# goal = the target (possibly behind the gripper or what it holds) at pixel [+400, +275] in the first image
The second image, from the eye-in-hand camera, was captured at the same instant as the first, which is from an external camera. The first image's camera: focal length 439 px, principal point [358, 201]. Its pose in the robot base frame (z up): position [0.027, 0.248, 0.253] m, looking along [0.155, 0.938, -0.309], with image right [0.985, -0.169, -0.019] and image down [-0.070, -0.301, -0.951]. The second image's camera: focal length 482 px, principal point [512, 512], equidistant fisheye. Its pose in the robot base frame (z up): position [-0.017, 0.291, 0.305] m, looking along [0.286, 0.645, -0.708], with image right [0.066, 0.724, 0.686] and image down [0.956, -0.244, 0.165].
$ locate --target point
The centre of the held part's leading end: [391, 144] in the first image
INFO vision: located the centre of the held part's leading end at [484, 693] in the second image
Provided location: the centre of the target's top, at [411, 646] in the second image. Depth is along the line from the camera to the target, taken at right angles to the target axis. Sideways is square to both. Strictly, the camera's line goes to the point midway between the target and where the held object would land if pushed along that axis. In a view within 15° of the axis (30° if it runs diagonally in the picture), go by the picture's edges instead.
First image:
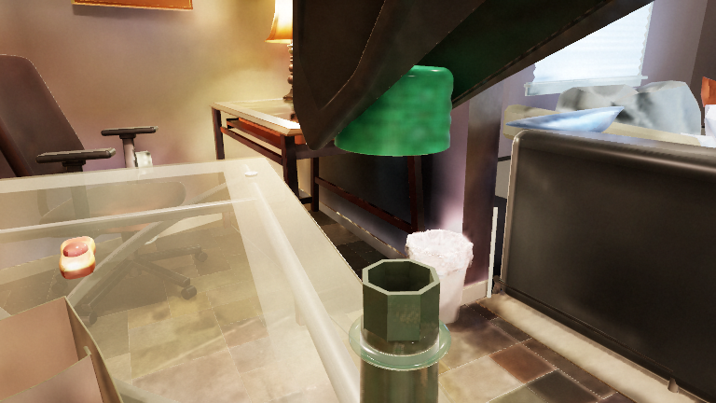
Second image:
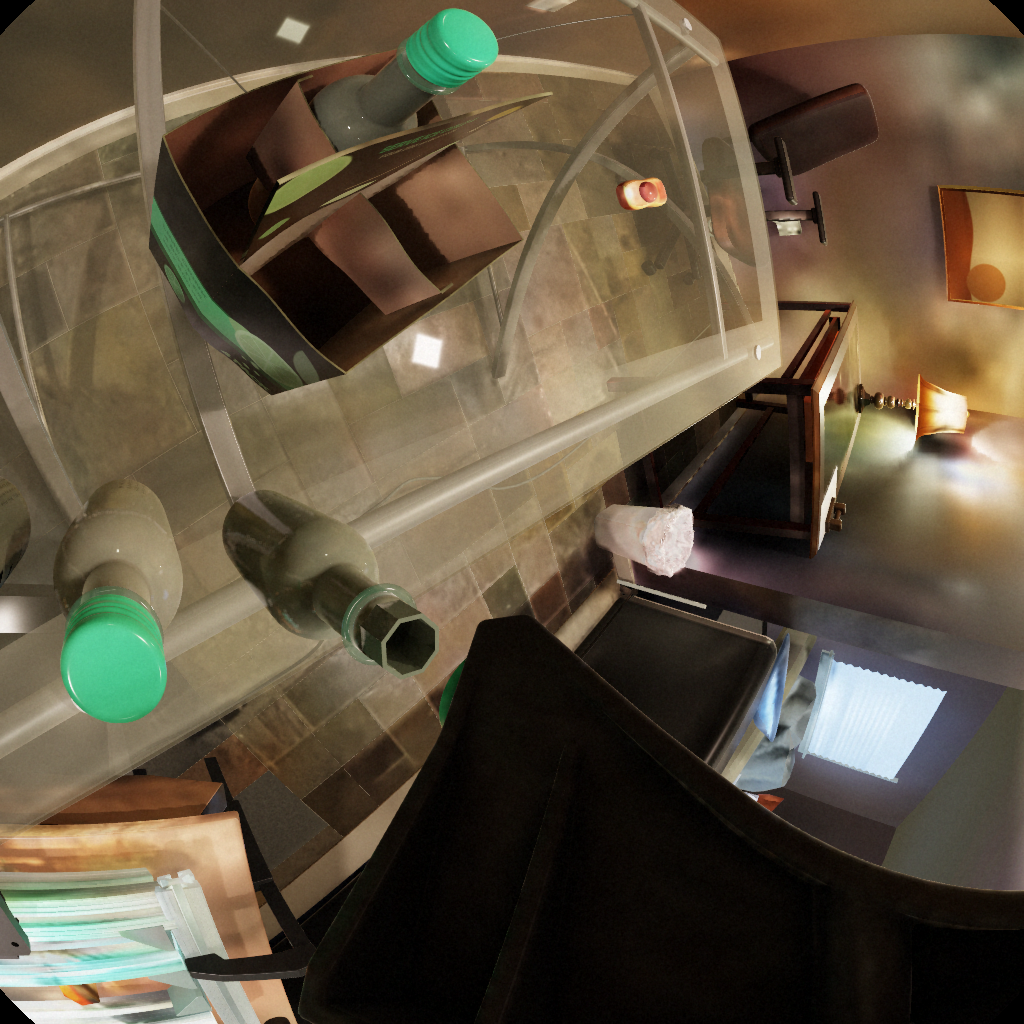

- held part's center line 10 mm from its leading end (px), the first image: [392, 99]
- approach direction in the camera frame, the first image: [0.02, 0.95, 0.31]
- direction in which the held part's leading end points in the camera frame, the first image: [-0.01, 0.95, 0.30]
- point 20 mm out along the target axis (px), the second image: [454, 676]
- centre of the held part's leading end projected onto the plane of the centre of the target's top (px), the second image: [405, 640]
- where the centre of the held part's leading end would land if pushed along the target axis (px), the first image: [390, 279]
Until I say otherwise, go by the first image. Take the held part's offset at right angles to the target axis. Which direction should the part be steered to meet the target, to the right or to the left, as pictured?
It should be steered to the right.
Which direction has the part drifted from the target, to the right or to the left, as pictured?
It has drifted to the left.
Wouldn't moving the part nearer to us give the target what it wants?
No
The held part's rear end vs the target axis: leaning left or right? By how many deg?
1 deg right
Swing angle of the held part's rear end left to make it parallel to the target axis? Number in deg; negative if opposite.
1
